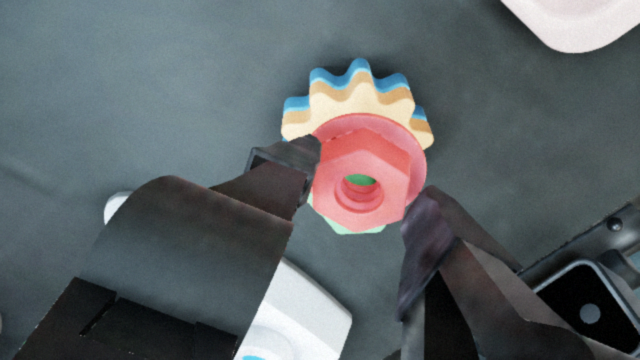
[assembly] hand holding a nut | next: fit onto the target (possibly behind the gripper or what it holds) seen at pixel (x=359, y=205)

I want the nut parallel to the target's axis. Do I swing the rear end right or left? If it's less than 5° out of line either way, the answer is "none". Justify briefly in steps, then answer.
Leading end at (362, 166)
10 mm back along its center line: (359, 188)
If it were straight, that would be at (366, 188)
The difference has a component of 6.2 px left
At about 3.85 px/mm, that's 6.2 / 3.85 = 1.6 mm
Its rear end leans asin(1.6 / 10) = 9° that way, so its leading end points right
Answer: right
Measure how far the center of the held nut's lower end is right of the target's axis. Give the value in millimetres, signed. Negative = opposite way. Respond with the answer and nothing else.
+2.5
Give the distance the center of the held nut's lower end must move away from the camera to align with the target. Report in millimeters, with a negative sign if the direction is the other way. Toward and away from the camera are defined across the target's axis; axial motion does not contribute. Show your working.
Leading end at (362, 166), target at (359, 205)
Gap along the axis ≈ 5.7 mm
Pushed straight on, it lands at (361, 155)
Its miss has a component of 49.9 px toward the camera
Scale that way ≈ 2.71 px/mm
Offset = 49.9 / 2.71 = 18.4 mm
Answer: +18.4
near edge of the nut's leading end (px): (356, 111)
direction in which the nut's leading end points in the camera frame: [0.15, -0.59, 0.79]
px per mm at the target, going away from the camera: 2.5
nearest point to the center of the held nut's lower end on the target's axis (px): (360, 217)
